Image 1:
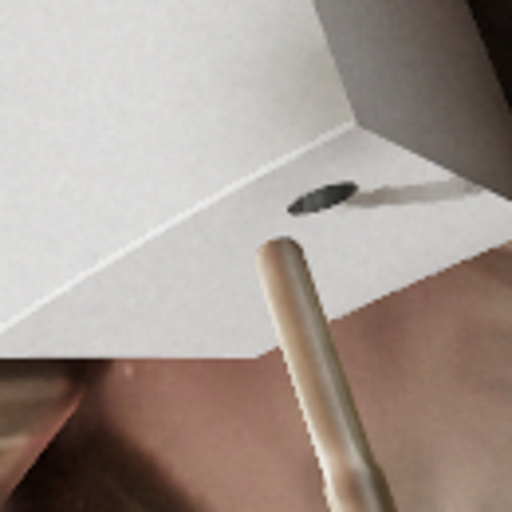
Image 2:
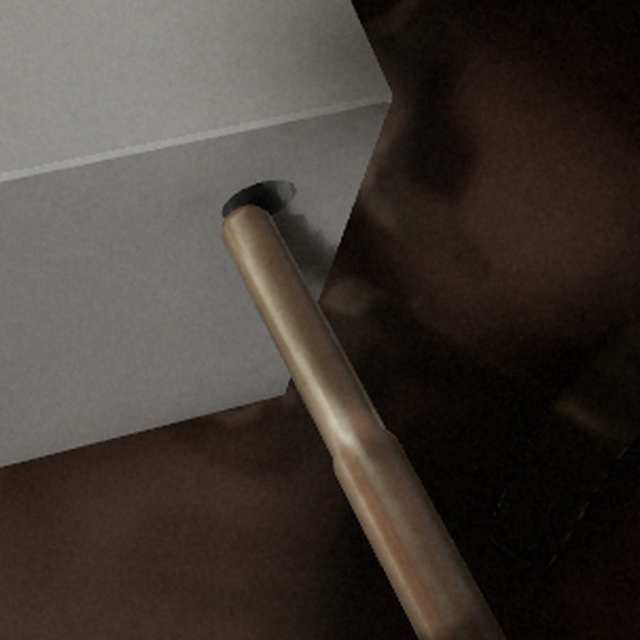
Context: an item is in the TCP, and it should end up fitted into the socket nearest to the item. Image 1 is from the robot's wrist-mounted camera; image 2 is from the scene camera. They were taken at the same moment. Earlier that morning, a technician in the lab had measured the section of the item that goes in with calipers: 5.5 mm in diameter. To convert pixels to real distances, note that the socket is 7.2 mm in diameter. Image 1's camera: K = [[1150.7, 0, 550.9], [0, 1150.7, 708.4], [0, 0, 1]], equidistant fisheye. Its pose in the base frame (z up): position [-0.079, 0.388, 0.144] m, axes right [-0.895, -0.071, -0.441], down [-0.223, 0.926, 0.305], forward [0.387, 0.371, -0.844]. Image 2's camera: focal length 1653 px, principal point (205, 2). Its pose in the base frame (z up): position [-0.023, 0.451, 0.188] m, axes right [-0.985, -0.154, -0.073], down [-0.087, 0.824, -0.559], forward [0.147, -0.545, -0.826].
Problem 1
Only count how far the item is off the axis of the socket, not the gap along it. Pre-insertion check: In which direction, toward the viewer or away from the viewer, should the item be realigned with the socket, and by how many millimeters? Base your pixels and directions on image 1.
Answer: Away from the viewer, 3.6 mm
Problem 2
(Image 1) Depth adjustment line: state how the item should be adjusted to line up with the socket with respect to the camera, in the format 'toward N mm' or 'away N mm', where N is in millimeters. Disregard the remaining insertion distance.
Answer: away 3.6 mm
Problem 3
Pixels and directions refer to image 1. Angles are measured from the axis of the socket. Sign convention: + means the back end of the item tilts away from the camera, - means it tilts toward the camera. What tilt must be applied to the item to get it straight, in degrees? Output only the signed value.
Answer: +10.3
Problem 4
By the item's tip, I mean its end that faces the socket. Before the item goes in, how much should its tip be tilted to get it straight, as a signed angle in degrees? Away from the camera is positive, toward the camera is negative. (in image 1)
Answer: -10.3°
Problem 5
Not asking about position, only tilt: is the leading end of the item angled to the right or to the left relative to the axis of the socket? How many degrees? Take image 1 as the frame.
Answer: Right, 0.5 degrees
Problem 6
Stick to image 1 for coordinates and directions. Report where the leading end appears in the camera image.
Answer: (276, 247)
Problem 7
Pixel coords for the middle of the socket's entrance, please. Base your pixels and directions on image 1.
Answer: (322, 199)
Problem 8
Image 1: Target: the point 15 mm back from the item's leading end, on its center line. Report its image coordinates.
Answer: (321, 383)
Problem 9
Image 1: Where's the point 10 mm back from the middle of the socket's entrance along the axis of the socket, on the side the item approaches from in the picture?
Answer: (354, 288)
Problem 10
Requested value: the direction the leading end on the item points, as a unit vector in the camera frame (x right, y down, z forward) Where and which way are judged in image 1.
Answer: [-0.34, -0.94, 0.02]
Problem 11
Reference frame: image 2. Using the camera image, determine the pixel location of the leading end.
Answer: (241, 219)
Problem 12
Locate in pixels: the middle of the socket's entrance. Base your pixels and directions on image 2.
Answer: (259, 201)
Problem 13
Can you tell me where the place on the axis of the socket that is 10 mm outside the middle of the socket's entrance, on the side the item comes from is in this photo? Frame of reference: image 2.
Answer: (294, 296)
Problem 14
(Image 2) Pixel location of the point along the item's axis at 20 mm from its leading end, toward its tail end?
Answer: (339, 404)
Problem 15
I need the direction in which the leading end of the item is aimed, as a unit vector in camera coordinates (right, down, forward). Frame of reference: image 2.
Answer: [-0.38, -0.65, 0.66]
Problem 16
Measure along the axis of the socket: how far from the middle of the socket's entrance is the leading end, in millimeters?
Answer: 4.3 mm
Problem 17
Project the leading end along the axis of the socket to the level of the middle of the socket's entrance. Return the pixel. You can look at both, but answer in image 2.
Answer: (226, 179)
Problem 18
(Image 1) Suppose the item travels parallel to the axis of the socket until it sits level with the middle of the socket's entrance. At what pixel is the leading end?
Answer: (262, 208)
